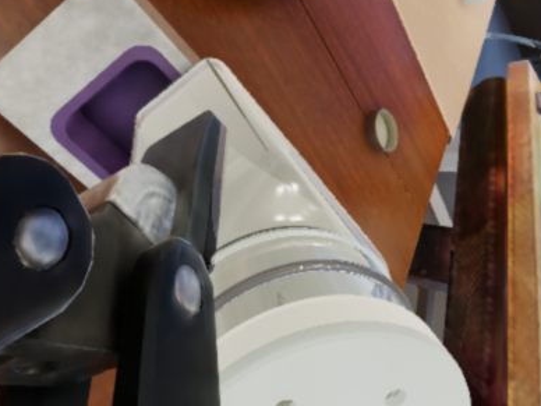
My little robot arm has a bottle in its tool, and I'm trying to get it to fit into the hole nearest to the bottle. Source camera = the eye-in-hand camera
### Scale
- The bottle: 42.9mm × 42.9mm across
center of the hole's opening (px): (140, 130)
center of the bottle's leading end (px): (203, 121)
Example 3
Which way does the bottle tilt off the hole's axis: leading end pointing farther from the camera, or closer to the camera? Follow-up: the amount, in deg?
farther, 2°
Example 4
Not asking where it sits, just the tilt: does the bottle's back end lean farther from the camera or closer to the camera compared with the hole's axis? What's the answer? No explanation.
closer
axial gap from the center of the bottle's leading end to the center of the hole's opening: 3 mm
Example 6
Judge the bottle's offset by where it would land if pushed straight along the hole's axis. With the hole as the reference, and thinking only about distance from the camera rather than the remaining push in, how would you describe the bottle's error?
Closer to the camera than the target
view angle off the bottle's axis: 24°
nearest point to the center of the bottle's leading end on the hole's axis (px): (140, 133)
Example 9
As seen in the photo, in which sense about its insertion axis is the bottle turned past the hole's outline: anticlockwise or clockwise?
clockwise
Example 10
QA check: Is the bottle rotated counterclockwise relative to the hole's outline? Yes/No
No
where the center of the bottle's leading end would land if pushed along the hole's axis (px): (202, 117)
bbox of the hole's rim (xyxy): [56, 51, 221, 199]
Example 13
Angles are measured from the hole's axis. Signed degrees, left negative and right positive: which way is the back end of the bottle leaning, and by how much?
+3°
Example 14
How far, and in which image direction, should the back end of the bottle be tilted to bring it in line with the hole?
3° to the left
